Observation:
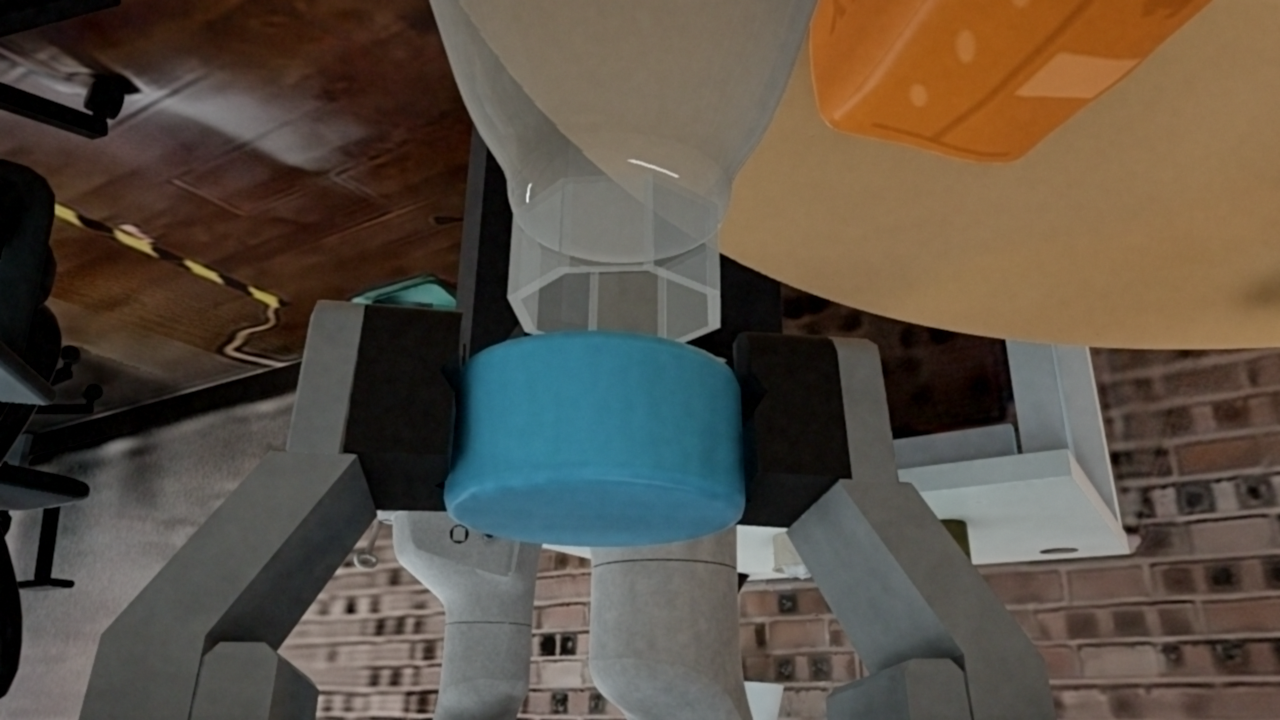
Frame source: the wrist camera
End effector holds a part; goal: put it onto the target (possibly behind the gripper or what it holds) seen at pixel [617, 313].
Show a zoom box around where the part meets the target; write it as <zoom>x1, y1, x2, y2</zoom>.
<zoom>360, 100, 830, 570</zoom>
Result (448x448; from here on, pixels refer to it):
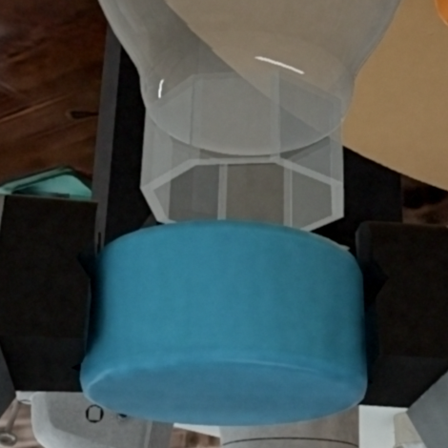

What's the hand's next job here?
Move the part 2.0 mm to the right and 2.5 mm away from the viewer. Then push it straight on.

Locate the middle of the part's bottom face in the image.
(227, 271)

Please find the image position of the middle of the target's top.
(245, 203)

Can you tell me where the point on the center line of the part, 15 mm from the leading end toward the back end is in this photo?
(224, 400)

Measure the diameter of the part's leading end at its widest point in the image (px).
270 px

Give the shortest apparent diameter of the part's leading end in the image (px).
100 px

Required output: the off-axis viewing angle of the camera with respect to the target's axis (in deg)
65.7°

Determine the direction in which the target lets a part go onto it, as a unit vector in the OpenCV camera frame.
[0.01, -0.93, 0.36]

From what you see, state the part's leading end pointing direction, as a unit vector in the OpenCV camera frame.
[0.00, -0.92, 0.39]

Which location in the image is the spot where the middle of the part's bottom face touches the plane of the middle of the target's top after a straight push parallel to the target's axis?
(229, 193)

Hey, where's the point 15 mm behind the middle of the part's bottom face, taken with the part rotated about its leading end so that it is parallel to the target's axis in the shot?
(223, 401)
